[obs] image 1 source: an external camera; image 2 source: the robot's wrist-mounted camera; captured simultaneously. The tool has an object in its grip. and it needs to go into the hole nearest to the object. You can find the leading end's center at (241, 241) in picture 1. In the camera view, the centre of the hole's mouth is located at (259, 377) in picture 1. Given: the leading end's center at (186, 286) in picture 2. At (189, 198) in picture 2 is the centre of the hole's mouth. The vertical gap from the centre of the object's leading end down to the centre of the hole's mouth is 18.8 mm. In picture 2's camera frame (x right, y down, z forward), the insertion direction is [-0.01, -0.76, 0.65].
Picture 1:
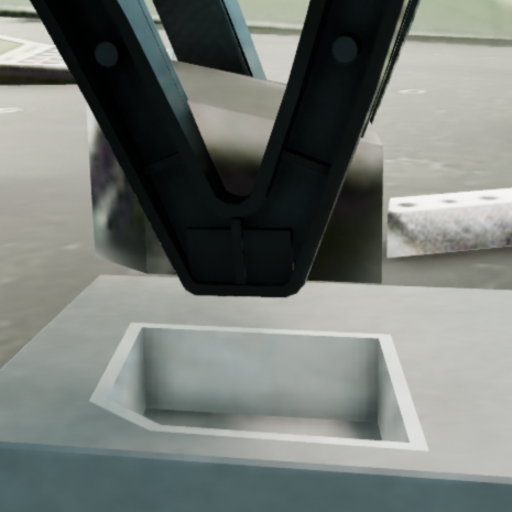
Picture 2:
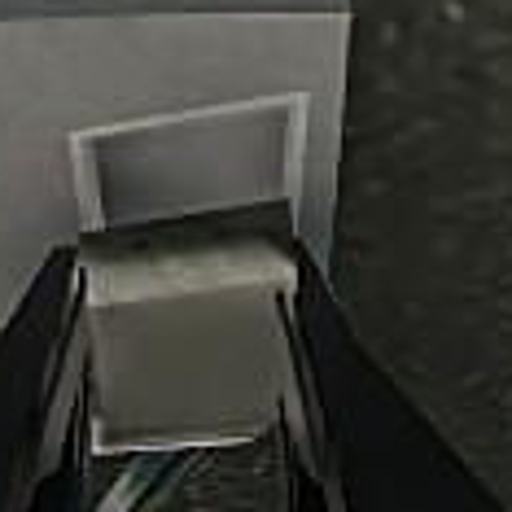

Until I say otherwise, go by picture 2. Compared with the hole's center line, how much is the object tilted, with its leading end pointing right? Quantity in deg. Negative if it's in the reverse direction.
0
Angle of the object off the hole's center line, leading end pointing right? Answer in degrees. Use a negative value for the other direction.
0
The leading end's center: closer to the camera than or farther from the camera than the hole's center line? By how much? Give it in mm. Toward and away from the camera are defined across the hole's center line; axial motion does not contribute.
Farther, 2.2 mm
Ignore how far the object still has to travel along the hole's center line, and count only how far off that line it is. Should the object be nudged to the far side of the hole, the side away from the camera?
No
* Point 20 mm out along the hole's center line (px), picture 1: (256, 233)
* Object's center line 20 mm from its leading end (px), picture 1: (237, 86)
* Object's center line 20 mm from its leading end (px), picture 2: (185, 383)
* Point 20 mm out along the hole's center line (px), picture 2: (188, 282)
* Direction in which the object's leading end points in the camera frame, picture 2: [-0.01, -0.76, 0.65]
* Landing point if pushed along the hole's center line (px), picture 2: (187, 206)
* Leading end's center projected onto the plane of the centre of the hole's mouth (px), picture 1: (244, 375)
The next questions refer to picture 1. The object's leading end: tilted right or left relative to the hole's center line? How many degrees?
0 deg
